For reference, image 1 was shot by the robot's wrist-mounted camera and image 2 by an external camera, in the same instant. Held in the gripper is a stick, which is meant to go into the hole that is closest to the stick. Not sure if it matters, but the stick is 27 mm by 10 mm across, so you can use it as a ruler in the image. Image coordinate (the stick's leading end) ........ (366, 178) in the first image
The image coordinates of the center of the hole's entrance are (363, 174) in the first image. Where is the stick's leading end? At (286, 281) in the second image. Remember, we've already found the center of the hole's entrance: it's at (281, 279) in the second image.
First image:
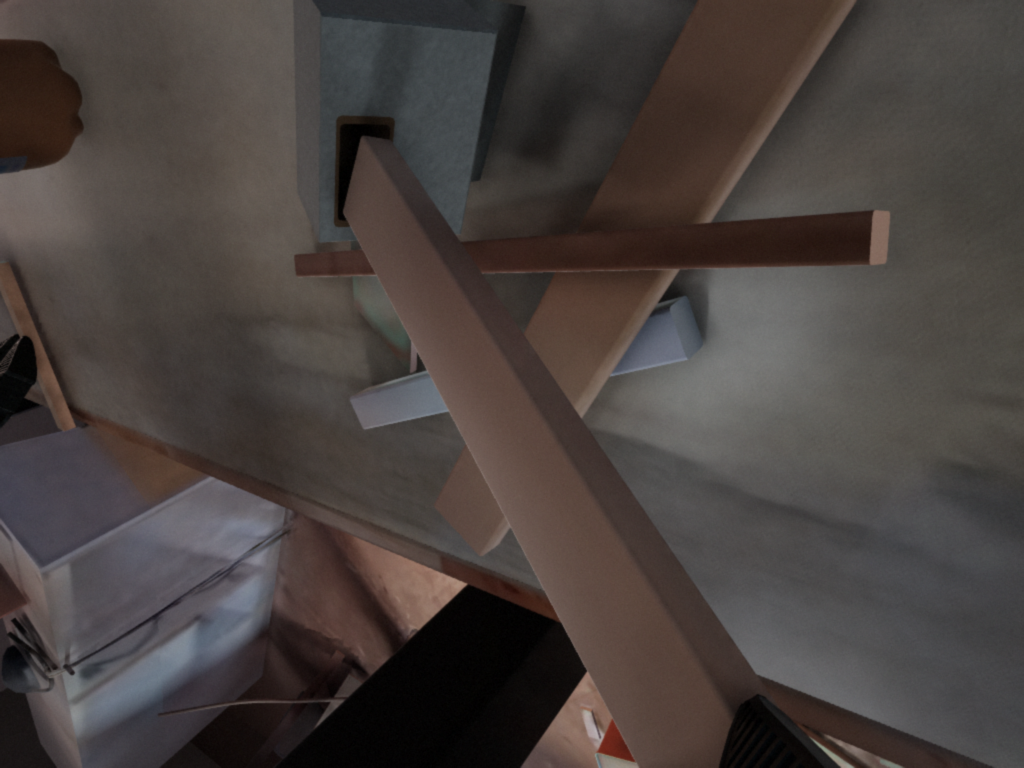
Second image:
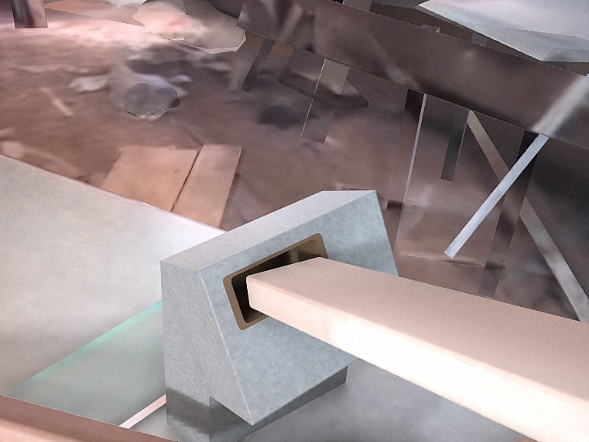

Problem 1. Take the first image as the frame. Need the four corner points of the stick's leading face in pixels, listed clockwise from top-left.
(361, 134), (392, 140), (371, 216), (342, 213)
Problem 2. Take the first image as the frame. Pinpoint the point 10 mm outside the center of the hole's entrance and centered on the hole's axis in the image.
(372, 190)
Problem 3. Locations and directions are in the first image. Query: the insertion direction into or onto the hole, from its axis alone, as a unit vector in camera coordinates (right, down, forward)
[-0.42, -0.69, 0.59]
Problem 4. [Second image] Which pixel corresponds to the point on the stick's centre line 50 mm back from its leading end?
(391, 317)
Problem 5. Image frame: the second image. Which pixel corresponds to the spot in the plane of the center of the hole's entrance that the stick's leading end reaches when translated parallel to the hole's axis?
(282, 280)
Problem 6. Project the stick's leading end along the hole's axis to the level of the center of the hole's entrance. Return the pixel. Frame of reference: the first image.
(364, 174)
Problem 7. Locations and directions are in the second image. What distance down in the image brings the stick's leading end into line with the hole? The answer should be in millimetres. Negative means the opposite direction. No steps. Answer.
-0.2
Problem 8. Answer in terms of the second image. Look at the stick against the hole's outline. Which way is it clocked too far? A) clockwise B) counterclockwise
A
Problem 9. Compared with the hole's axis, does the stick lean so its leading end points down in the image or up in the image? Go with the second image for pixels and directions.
Up
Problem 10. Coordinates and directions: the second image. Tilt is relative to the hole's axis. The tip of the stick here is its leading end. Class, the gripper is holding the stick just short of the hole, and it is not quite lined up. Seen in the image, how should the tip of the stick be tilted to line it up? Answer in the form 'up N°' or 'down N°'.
down 3°
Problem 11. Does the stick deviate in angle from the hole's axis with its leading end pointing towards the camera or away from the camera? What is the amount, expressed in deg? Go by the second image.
Away, 1°
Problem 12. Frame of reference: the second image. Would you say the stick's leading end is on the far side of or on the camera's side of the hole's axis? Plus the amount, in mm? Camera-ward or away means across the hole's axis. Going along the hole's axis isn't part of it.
Far side, 0.4 mm
